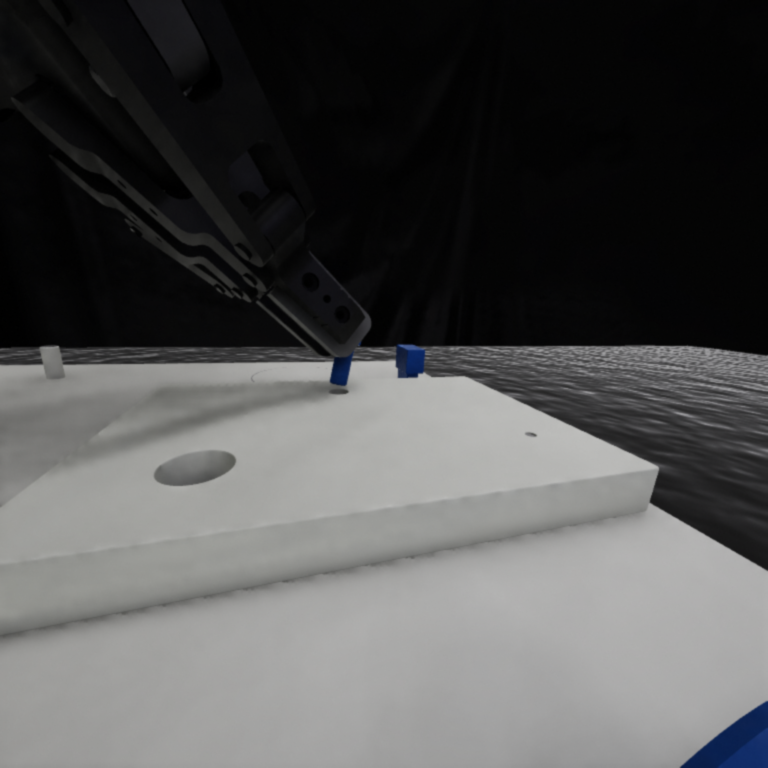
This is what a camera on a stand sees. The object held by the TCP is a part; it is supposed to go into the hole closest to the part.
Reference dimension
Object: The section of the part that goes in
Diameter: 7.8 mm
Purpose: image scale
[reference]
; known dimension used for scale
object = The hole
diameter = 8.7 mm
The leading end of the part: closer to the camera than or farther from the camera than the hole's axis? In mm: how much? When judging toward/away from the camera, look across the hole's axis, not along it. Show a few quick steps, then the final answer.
Lower end at (337, 384), hole at (338, 391)
Gap along the axis ≈ 2.3 mm
Pushed straight in, it lands at (337, 389)
Its miss has a component of 2.2 px farther from the camera
Scale that way ≈ 0.63 px/mm
Offset = 2.2 / 0.63 = 3.5 mm
Answer: farther, 3.5 mm
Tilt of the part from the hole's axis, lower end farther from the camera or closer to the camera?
closer
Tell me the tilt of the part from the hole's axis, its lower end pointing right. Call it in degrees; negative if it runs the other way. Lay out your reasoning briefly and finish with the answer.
Lower end at (337, 384)
10 mm back along its center line: (342, 362)
If it were straight, that would be at (338, 362)
The difference has a component of 4.3 px right
At about 2.28 px/mm, that's 4.3 / 2.28 = 1.9 mm
Its rear end leans asin(1.9 / 10) = 11° that way, so its lower end points left
Answer: -11
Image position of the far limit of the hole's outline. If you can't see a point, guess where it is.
(338, 388)
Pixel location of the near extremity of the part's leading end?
(338, 385)
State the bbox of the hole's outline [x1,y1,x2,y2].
[328, 388, 348, 394]
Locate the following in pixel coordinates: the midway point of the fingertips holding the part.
(334, 330)
